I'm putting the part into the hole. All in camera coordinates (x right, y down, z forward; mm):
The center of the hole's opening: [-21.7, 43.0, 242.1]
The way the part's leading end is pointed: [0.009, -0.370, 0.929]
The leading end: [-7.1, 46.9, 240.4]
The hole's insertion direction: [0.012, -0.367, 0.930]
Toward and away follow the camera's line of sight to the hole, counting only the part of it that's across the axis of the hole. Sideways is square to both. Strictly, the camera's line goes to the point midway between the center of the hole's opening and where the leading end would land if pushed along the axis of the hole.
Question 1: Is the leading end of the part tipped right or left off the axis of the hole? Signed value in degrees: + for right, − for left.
0

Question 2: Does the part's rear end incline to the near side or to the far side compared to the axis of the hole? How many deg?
0°

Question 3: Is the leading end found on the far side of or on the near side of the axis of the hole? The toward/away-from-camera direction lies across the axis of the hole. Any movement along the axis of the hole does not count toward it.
Far side

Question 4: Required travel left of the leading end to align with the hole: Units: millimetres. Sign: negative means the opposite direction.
+15
